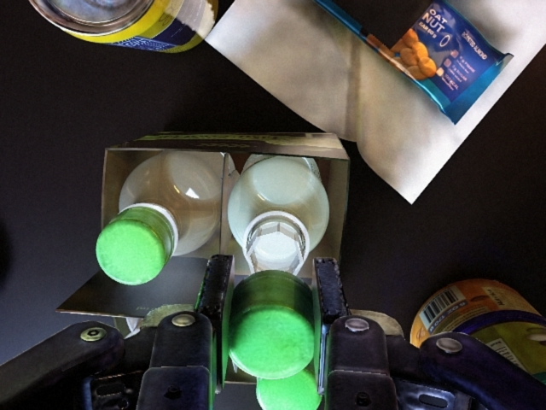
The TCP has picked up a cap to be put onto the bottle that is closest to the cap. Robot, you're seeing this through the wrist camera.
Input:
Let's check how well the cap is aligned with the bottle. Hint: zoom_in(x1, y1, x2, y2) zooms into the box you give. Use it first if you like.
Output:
zoom_in(150, 190, 360, 400)
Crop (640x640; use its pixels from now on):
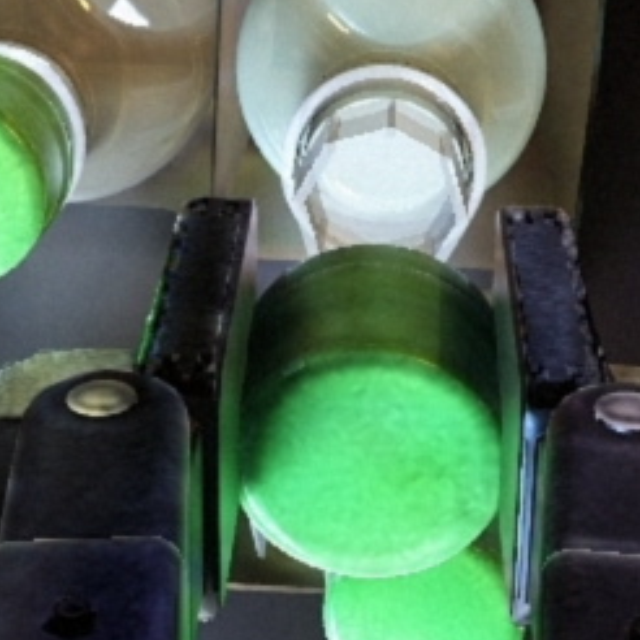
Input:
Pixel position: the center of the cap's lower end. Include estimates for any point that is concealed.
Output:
(373, 360)
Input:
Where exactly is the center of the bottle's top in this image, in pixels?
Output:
(380, 211)
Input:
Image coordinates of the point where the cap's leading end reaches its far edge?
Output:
(365, 471)
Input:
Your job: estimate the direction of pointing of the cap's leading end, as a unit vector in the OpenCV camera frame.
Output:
[0.02, -0.37, 0.93]
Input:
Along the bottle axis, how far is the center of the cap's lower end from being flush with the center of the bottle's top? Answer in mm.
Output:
36.8 mm
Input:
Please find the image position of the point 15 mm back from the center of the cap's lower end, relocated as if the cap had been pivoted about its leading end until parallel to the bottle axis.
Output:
(368, 429)
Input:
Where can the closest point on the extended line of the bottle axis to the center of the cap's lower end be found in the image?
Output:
(371, 334)
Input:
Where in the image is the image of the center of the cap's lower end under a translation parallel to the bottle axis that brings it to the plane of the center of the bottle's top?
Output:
(382, 232)
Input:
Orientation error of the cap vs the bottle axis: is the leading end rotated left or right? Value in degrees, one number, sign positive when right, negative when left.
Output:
-1.1
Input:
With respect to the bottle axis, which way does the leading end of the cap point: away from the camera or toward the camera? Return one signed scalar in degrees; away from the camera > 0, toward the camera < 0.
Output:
-8.6
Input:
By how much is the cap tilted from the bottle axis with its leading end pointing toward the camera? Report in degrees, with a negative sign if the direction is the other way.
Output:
+8.6
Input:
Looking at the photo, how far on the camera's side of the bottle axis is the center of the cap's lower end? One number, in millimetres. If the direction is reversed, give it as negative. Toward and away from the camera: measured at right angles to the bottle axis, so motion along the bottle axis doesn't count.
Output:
-2.6
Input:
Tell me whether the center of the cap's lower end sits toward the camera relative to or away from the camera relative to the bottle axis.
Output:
away
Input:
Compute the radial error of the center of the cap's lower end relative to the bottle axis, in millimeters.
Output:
2.7 mm
